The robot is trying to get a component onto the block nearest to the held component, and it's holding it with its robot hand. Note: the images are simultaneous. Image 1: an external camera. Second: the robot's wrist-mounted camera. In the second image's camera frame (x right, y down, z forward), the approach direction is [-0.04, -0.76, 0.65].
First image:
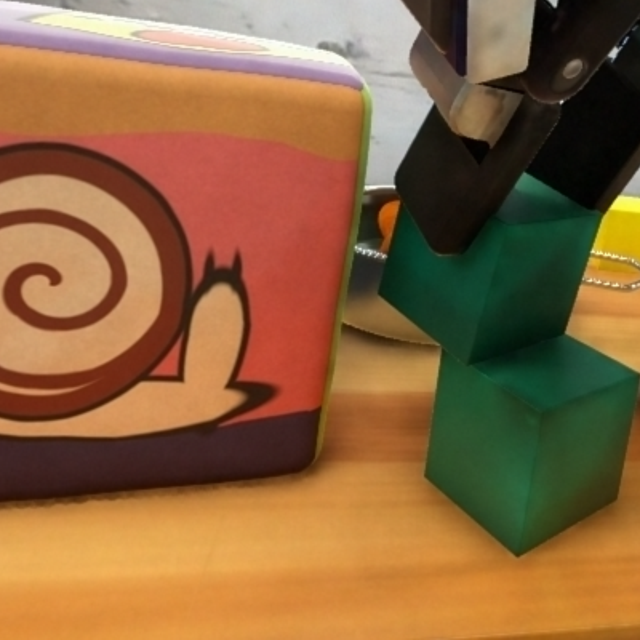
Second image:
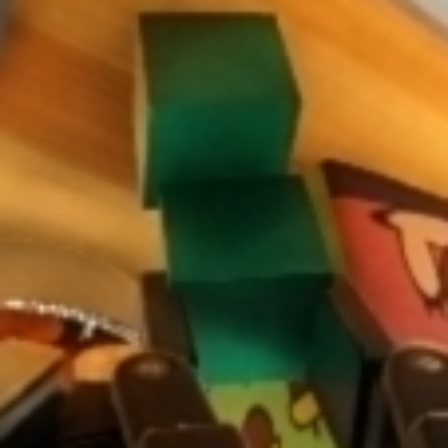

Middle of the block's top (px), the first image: [543, 359]
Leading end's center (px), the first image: [472, 315]
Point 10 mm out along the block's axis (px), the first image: [550, 313]
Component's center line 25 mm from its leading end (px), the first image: [502, 209]
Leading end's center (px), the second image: [230, 232]
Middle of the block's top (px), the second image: [219, 159]
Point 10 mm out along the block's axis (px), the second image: [226, 196]
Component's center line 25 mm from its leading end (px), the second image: [247, 318]
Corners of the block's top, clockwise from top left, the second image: [147, 103], [304, 101], [281, 208], [141, 211]
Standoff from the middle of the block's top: 3 mm
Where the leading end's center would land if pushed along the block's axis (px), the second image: [228, 221]
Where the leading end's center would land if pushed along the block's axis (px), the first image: [470, 329]
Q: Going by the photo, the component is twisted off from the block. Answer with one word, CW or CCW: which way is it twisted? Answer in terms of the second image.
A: CCW
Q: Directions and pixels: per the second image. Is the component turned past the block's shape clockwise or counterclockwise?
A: counterclockwise
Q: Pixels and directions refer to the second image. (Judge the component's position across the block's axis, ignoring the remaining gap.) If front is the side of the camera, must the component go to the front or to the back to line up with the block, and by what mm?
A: To the front, 19 mm.
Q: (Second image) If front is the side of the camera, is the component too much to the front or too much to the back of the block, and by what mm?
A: Too much to the back, 19 mm.
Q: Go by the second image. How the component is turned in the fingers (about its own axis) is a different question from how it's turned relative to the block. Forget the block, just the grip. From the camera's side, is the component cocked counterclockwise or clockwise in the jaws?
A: counterclockwise
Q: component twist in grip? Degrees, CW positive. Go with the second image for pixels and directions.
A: -5°
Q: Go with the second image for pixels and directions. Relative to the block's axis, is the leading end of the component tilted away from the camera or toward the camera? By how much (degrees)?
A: Away, 9°
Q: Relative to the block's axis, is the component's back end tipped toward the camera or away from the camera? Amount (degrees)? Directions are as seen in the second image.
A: Toward, 9°
